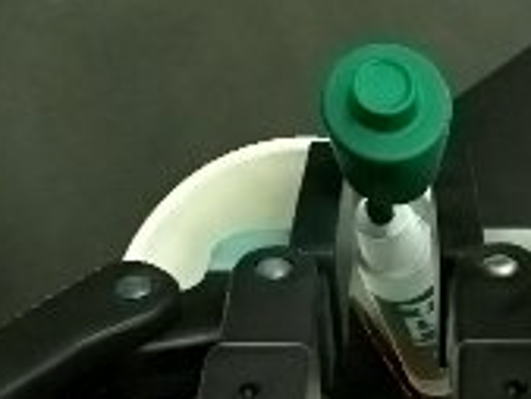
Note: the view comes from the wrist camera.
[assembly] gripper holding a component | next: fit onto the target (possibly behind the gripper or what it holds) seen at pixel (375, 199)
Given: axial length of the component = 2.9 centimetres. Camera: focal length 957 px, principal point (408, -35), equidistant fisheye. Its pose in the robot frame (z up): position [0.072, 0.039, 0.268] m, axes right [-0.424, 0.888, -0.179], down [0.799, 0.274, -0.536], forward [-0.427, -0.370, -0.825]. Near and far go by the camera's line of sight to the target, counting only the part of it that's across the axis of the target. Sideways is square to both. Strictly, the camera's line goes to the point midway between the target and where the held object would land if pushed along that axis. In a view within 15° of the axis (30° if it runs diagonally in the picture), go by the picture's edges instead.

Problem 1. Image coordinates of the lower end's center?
(388, 159)
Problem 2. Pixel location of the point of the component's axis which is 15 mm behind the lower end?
(386, 121)
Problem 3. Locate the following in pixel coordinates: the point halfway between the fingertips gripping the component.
(392, 191)
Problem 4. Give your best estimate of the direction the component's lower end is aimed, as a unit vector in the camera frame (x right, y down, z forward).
[0.01, 0.56, 0.83]
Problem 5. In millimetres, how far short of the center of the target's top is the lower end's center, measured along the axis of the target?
27 mm
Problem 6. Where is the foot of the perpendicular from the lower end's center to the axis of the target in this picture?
(340, 146)
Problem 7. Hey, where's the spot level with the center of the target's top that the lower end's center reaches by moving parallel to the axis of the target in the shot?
(417, 211)
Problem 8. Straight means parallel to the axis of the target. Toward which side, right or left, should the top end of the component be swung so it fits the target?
left
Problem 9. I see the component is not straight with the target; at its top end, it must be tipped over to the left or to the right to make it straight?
It must be tipped to the left.
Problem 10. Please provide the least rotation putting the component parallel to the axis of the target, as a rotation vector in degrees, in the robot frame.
[8, 5, 0]
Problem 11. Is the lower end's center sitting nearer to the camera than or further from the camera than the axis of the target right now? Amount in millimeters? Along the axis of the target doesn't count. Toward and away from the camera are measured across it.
Nearer, 7 mm
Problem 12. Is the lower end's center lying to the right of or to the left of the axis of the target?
Right
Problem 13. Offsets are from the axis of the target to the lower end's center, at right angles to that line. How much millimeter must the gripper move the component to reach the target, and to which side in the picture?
6 mm to the left
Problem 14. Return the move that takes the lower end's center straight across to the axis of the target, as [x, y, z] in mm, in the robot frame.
[0.9, -8.6, 0.0]
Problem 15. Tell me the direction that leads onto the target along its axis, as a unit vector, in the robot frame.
[0.00, 0.00, -1.00]
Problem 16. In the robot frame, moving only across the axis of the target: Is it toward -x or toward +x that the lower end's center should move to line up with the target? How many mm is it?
+x, 1 mm
